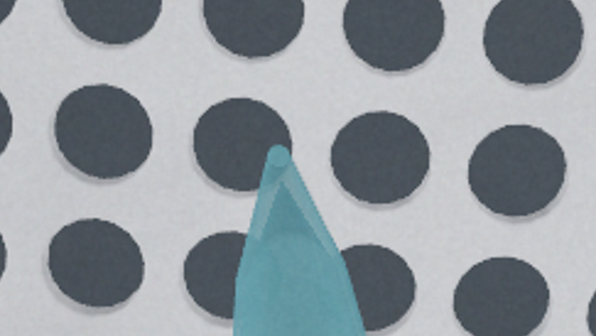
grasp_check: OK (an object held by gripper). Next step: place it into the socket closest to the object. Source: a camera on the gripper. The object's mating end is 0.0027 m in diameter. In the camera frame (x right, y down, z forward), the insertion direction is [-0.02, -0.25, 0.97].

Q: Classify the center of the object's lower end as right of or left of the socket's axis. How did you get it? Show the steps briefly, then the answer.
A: Leading end at (278, 156), socket at (241, 148)
Gap along the axis ≈ 6.3 mm
Pushed straight in, it lands at (283, 136)
Its miss has a component of 42.2 px right
Scale that way ≈ 13.23 px/mm
Offset = 42.2 / 13.23 = 3.2 mm
Answer: Right

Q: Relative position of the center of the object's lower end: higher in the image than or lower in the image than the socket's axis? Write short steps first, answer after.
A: Leading end at (278, 156), socket at (241, 148)
Gap along the axis ≈ 6.3 mm
Pushed straight in, it lands at (283, 136)
Its miss has a component of 11.3 px up in the image
Scale that way ≈ 12.88 px/mm
Offset = 11.3 / 12.88 = 0.9 mm
Answer: Higher

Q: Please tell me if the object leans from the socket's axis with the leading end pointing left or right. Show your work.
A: Leading end at (278, 156)
30 mm back along its center line: (292, 279)
If it were straight, that would be at (248, 283)
The difference has a component of 43.9 px right
At about 18.41 px/mm, that's 43.9 / 18.41 = 2.4 mm
Its rear end leans asin(2.4 / 30) = 5° that way, so its leading end points left
Answer: Left

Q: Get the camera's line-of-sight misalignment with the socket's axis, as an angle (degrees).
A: 14

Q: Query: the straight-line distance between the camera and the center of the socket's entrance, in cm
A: 12.6 cm

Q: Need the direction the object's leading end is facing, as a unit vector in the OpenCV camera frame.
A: [-0.10, -0.24, 0.97]
